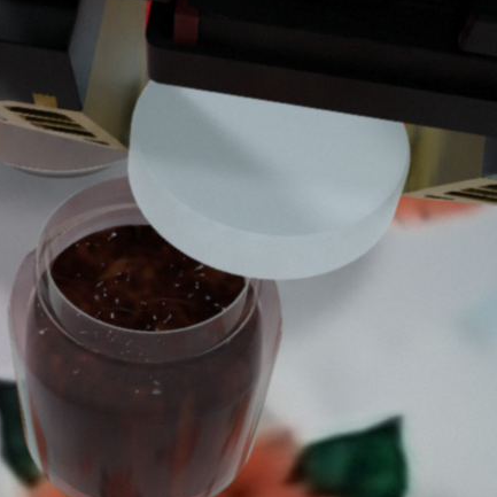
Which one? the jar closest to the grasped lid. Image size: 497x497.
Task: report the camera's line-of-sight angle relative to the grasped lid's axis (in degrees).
44
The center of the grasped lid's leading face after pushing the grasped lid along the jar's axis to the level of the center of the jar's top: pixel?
(249, 254)
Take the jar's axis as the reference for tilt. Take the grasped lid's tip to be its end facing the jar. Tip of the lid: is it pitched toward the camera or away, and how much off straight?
Away, 5°
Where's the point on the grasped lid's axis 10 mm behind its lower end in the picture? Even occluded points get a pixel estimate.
(271, 135)
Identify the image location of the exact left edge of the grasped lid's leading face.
(128, 153)
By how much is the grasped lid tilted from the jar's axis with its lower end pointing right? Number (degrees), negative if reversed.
-1
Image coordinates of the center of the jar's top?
(149, 249)
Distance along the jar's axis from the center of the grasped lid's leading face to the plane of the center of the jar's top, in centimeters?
2.53 cm
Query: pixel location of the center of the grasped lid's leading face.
(264, 170)
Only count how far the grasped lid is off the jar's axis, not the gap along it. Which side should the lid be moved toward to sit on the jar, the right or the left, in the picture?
left
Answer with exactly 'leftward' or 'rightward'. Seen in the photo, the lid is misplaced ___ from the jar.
rightward
